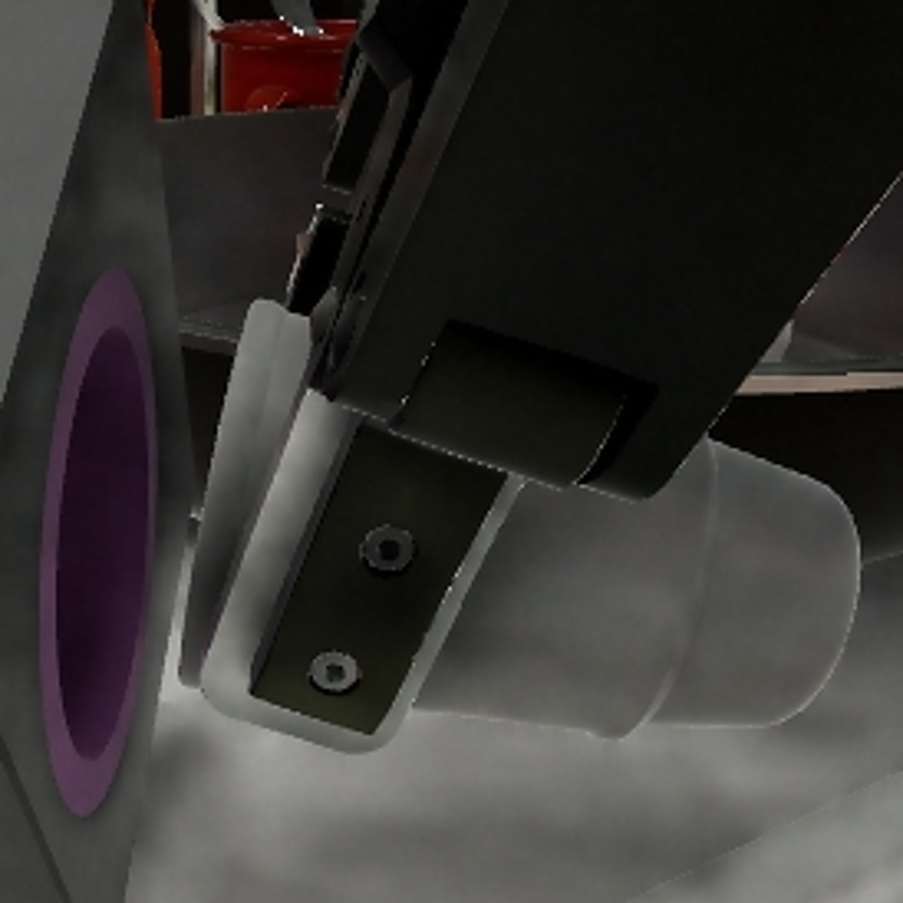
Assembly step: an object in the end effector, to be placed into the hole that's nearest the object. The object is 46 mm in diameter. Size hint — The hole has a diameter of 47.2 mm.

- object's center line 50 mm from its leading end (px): [638, 577]
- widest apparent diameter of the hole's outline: 436 px
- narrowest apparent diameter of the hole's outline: 89 px

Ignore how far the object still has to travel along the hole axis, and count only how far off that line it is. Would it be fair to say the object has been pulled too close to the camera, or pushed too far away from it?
pushed
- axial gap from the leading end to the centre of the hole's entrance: 10.0 mm
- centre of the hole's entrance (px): [109, 547]
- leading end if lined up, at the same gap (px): [199, 553]
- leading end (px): [218, 495]

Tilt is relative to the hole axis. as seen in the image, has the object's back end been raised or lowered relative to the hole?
it's been lowered.

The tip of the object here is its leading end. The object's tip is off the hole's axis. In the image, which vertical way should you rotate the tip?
Down
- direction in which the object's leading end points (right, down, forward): [-0.98, -0.20, 0.05]
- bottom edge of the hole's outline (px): [96, 759]
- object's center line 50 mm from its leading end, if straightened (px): [654, 522]

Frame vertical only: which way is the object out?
Toward the top

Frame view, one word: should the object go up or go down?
down

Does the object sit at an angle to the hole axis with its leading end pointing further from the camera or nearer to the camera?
nearer

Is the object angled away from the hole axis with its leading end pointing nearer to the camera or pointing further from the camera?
nearer
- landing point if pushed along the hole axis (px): [135, 490]
